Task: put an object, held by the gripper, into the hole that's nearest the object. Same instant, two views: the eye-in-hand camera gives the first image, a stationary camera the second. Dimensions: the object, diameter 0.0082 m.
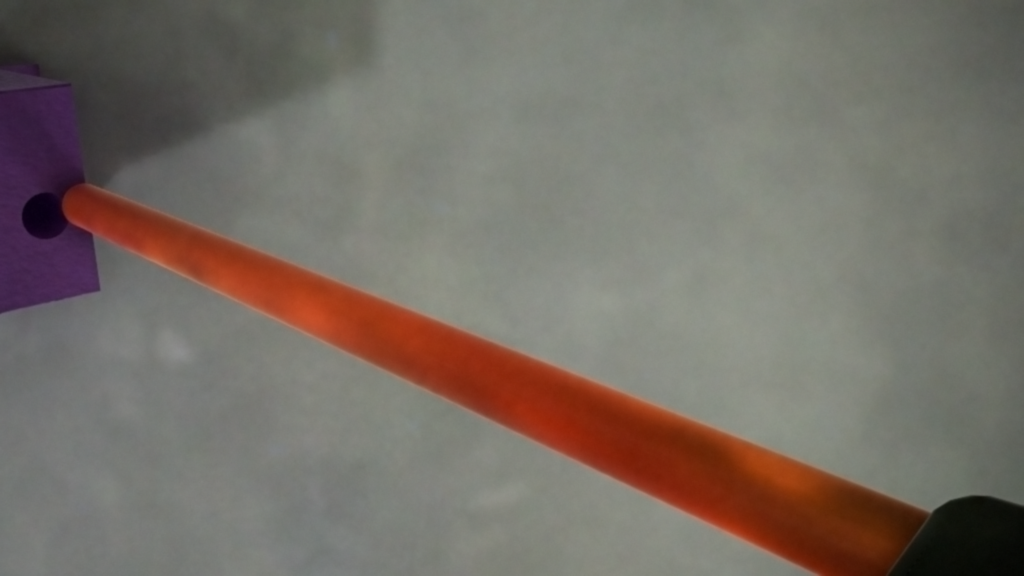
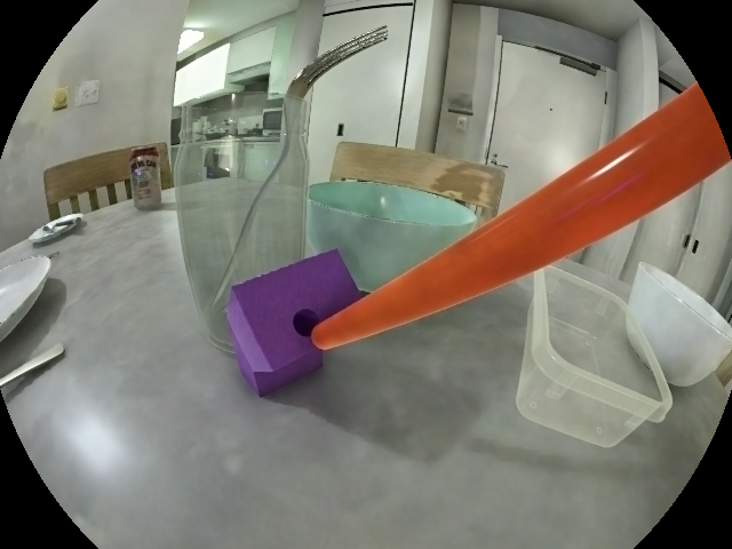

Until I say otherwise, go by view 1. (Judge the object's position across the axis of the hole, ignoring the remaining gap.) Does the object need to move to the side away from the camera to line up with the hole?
No
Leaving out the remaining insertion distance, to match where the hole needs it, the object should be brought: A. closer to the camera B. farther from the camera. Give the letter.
A
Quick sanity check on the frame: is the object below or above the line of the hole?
Above
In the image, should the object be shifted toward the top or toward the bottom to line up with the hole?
Toward the bottom
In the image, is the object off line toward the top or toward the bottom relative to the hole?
Toward the top
